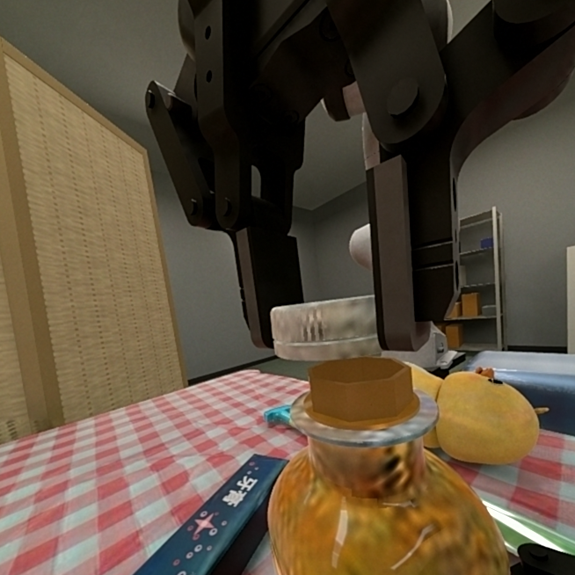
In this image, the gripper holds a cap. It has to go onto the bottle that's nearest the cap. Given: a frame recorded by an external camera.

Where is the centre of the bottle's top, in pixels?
[354, 367]

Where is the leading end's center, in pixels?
[334, 345]

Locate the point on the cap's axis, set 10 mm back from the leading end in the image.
[331, 312]

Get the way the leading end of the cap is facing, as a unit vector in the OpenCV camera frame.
[0.12, 0.99, 0.11]

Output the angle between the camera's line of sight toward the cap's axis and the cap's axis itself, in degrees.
79°

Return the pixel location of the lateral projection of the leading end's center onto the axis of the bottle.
[352, 343]

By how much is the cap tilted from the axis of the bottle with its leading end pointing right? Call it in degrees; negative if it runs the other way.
0

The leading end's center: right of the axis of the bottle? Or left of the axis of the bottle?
Left

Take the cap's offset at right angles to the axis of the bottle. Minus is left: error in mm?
-5 mm
